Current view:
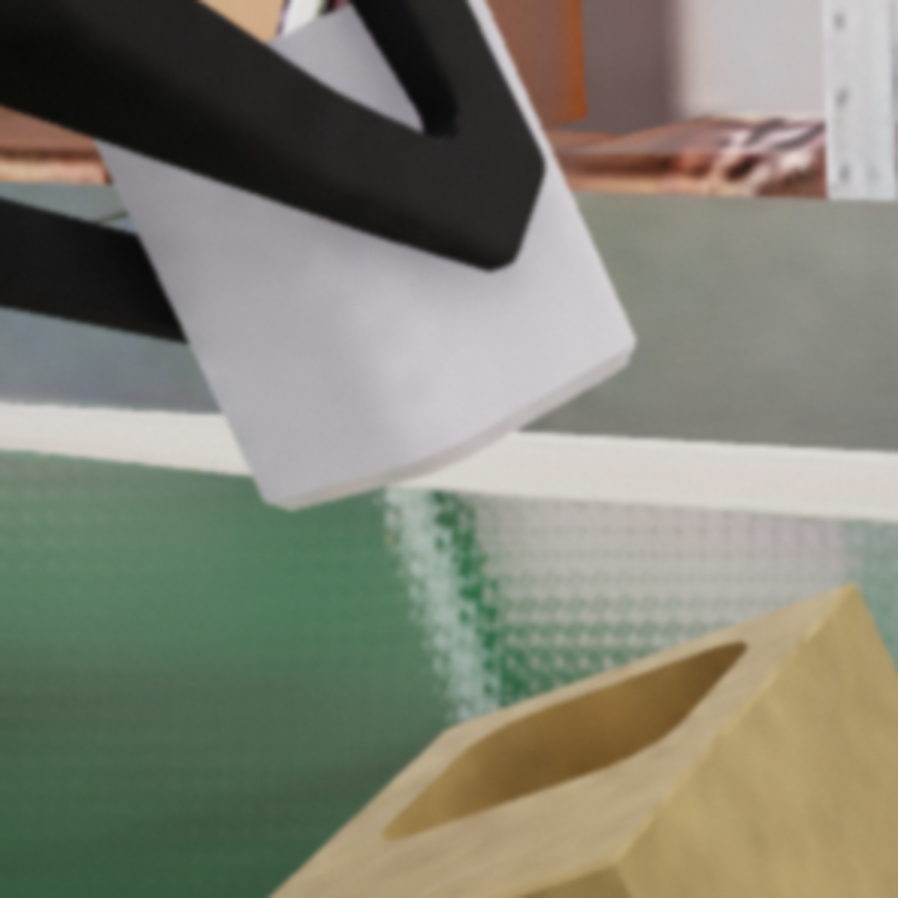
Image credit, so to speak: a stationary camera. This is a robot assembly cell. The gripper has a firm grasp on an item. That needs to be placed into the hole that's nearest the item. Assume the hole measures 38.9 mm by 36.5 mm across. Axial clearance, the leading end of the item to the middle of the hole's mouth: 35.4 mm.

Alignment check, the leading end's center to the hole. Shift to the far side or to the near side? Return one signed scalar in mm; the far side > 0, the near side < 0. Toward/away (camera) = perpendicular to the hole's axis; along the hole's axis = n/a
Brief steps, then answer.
Leading end at x=456, y=436, hole at x=565, y=739
Gap along the axis ≈ 35.4 mm
Pushed straight in, it lands at x=593, y=719
Its miss has a component of 6.0 px to the far side
Scale that way ≈ 1.82 px/mm
Offset = 6.0 / 1.82 = 3.3 mm
So: -3.3
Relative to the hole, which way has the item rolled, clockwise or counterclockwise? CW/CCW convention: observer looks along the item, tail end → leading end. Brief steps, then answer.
Across its leading end, its midline runs from x=344, y=500 to x=562, y=376
Matched to the hole, that would run from x=392, y=484 to x=514, y=392
So it's rolled about 25° clockwise
So: clockwise
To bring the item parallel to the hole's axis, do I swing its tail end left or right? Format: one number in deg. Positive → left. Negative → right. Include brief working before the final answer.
Leading end at x=456, y=436
30 mm back along its center line: x=341, y=187
If it were straight, that would be at x=336, y=189
The difference has a component of 6.2 px right
At about 9.2 px/mm, that's 6.2 / 9.2 = 0.7 mm
Its tail end leans asin(0.7 / 30) = 1° that way, so its leading end points left
So: 1
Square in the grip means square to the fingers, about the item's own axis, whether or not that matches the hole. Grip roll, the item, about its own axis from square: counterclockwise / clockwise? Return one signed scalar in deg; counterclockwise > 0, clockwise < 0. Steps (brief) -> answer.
Across its leading end, its midline runs from x=344, y=500 to x=562, y=376
Square in the fingers, that would run from x=357, y=496 to x=549, y=380
So it's rolled about 8° clockwise
So: -8
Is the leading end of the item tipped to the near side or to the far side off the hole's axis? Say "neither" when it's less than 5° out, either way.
neither
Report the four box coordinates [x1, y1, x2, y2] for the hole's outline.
[382, 642, 747, 840]
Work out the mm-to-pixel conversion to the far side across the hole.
1.8
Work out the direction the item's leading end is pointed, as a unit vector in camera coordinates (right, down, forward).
[0.40, 0.90, 0.19]
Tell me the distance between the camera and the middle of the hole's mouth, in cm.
39.2 cm
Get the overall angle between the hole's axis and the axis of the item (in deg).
1°
